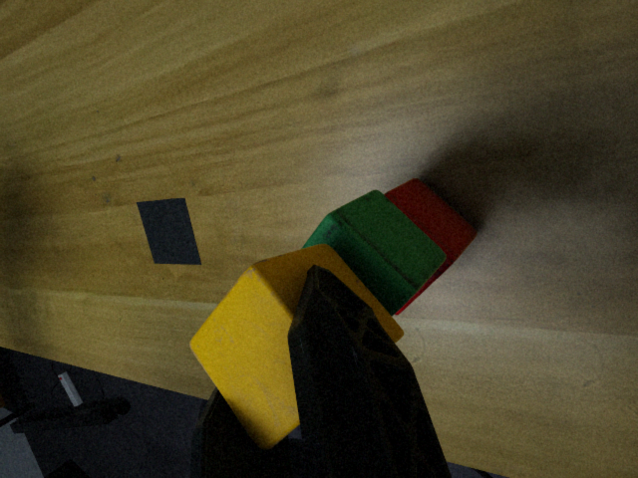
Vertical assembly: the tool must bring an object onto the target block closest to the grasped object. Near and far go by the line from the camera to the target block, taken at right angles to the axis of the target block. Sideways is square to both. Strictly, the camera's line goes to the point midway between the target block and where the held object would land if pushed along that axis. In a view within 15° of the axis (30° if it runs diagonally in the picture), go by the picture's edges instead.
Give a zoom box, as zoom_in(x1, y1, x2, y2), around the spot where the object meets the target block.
zoom_in(190, 168, 500, 478)
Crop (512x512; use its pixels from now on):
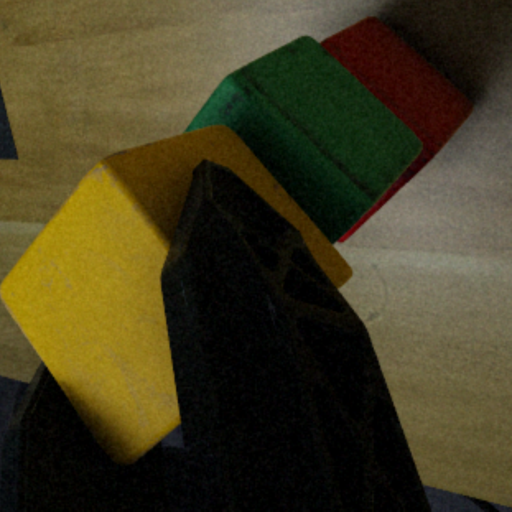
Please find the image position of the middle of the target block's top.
(242, 199)
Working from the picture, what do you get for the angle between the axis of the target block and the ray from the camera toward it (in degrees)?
40 deg
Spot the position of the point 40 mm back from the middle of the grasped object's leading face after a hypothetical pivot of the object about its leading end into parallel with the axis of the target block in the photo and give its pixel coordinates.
(110, 357)
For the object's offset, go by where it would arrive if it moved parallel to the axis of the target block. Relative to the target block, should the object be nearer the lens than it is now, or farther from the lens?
Nearer
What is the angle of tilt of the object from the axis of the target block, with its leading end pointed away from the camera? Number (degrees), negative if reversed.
7
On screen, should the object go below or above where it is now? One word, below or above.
above
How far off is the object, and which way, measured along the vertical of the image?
7 mm toward the bottom
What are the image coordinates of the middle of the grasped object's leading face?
(231, 250)
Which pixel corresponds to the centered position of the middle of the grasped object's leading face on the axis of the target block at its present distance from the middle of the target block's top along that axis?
(224, 213)
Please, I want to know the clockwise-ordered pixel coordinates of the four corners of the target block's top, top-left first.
(224, 72), (367, 213), (259, 314), (140, 188)
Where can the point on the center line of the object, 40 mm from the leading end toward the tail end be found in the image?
(108, 320)
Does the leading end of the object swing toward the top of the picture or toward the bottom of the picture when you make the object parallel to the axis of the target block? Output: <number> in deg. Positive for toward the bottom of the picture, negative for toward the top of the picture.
-7
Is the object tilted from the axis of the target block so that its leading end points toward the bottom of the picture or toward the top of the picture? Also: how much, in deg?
down, 7 deg
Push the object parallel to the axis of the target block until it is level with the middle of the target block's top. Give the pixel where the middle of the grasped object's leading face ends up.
(249, 235)
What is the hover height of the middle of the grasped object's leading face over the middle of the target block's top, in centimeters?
0.7 cm
